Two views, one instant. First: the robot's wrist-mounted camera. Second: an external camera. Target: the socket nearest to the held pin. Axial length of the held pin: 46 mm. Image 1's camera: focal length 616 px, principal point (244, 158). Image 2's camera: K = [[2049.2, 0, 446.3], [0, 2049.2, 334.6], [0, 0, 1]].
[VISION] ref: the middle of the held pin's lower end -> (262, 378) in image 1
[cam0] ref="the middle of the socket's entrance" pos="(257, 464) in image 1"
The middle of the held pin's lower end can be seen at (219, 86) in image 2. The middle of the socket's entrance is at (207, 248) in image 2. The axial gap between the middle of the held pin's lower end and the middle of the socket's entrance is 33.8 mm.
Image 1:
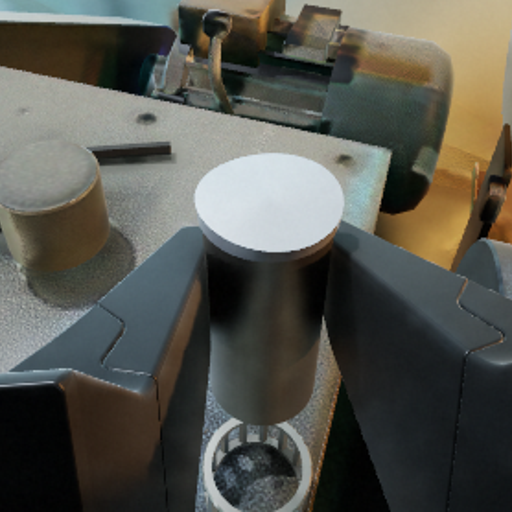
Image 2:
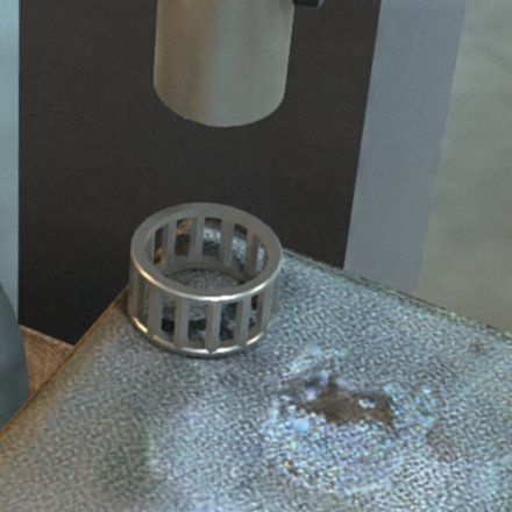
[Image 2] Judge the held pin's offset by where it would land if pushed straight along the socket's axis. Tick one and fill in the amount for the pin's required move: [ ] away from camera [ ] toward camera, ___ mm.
Away from camera, 2.2 mm
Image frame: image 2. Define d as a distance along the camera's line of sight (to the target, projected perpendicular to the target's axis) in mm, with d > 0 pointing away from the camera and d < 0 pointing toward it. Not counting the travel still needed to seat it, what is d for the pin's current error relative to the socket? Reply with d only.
-2.2
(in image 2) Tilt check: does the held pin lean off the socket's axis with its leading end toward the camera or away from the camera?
away
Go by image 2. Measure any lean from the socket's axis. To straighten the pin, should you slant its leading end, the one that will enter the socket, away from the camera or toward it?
toward
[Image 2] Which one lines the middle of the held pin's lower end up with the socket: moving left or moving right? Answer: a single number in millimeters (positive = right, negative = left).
0.3
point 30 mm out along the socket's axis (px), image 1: (261, 398)
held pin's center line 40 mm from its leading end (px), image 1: (267, 224)
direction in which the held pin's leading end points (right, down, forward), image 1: [0.00, 0.80, 0.61]
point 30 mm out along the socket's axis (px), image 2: (219, 98)
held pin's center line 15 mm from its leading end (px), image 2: (226, 7)
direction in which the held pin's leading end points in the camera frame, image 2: [-0.15, 0.69, 0.71]
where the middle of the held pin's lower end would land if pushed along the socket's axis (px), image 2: (205, 257)
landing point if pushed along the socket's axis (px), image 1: (257, 454)
